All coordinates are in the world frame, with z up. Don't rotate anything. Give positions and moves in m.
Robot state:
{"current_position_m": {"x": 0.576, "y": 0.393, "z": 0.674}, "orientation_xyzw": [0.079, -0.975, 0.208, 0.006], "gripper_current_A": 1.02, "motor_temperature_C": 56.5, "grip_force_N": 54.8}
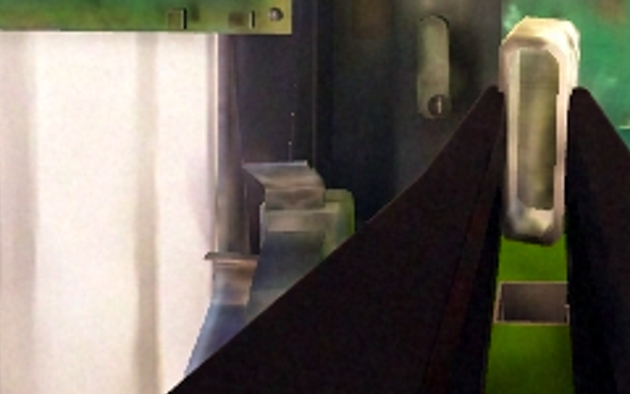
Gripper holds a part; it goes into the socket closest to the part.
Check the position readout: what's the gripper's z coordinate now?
0.674 m
